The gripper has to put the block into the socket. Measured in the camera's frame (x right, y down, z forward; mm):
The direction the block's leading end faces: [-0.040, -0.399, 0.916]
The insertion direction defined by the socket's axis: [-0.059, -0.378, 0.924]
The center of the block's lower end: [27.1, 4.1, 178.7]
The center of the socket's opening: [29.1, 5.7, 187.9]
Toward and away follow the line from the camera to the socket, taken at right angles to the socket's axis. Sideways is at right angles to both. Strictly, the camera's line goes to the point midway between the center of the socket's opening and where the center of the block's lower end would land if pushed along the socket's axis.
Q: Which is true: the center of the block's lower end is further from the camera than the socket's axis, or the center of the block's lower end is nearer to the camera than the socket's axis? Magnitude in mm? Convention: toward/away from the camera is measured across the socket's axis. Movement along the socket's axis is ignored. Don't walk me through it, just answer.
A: nearer, 5.6 mm
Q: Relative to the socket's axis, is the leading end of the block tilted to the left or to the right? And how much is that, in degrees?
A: right, 2 degrees
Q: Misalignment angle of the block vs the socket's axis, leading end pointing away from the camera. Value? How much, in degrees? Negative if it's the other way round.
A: -1
